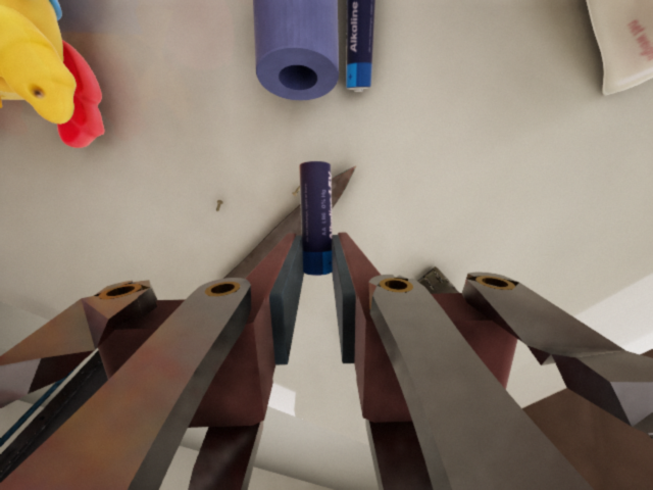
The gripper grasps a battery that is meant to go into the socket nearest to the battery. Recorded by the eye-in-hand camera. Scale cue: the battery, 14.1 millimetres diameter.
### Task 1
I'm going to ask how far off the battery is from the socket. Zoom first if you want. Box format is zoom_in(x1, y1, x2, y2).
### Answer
zoom_in(210, 50, 490, 330)
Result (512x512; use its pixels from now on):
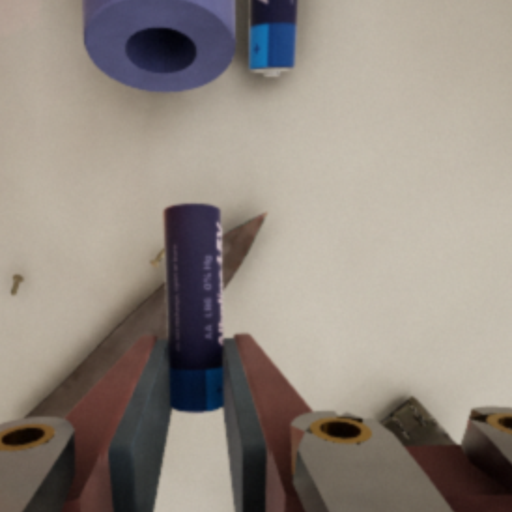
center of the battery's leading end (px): [192, 209]
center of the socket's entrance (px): [161, 52]
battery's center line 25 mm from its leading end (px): [194, 313]
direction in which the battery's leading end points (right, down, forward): [-0.02, -0.99, -0.13]
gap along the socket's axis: 35 mm
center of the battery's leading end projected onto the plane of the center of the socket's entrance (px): [188, 56]
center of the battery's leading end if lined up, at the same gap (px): [165, 207]
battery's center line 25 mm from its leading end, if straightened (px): [194, 313]
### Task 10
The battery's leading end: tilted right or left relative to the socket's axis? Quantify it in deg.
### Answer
0 degrees
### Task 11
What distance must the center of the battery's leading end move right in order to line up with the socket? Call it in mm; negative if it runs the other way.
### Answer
-6
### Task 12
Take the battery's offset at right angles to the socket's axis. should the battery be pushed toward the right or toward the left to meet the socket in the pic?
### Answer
toward the left
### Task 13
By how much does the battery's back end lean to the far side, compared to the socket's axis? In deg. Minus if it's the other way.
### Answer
+4
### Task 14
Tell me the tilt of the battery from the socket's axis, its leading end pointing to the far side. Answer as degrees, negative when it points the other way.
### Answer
-4
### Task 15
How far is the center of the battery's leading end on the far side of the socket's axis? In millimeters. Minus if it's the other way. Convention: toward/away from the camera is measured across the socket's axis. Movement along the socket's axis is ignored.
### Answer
+1
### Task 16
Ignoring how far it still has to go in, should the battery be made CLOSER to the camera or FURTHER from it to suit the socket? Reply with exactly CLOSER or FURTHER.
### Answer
CLOSER
